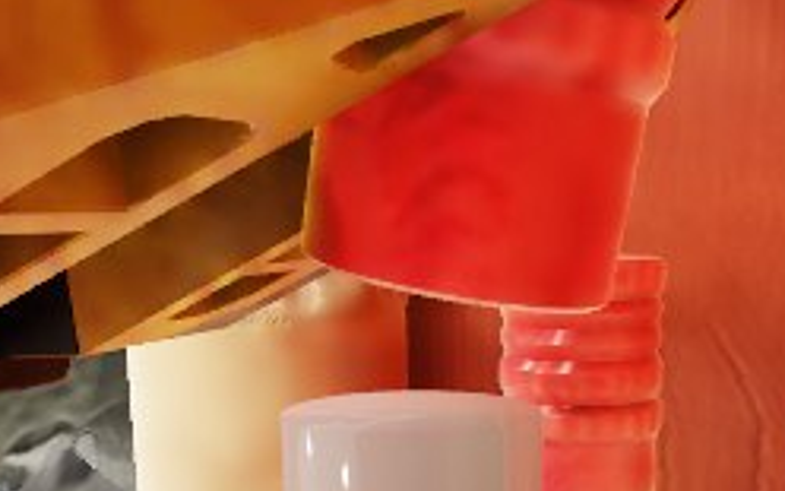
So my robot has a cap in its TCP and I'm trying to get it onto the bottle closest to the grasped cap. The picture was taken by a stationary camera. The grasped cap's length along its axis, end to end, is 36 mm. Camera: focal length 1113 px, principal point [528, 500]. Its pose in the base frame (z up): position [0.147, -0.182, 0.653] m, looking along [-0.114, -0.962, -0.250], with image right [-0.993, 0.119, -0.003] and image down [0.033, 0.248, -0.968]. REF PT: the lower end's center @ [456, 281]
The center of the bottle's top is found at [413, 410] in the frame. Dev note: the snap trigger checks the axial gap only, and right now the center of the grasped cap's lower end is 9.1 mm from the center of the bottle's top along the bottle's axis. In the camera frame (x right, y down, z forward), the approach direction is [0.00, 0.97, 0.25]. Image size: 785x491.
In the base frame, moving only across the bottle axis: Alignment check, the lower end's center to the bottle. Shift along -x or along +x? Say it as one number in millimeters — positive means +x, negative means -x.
3.1
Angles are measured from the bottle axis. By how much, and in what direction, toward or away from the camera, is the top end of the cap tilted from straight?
4° toward the camera
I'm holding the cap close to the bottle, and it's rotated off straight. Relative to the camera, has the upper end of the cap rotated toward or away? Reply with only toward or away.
toward
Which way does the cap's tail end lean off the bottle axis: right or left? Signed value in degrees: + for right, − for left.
10
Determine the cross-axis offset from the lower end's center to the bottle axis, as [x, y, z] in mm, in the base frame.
[3.1, -2.2, 0.0]
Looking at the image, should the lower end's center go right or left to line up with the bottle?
Left
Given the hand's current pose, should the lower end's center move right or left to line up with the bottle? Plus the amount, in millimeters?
3.2 mm left
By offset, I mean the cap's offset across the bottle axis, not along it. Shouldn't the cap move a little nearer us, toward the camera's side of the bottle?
No
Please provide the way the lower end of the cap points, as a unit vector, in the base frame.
[0.17, -0.08, -0.98]
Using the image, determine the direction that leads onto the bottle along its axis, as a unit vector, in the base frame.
[0.00, 0.00, -1.00]
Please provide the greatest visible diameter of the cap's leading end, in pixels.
311
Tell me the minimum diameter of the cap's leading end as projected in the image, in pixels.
40
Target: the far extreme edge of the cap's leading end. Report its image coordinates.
[454, 263]
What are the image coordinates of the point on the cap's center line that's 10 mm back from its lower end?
[480, 126]
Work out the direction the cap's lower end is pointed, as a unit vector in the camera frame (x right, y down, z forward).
[-0.18, 0.94, 0.30]
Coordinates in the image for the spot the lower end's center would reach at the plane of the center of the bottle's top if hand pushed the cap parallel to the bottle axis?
[458, 414]
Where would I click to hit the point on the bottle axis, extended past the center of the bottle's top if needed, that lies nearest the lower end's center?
[409, 279]
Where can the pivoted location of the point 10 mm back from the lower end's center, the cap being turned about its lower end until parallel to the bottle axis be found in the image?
[453, 124]
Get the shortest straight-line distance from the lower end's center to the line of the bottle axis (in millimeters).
3.8
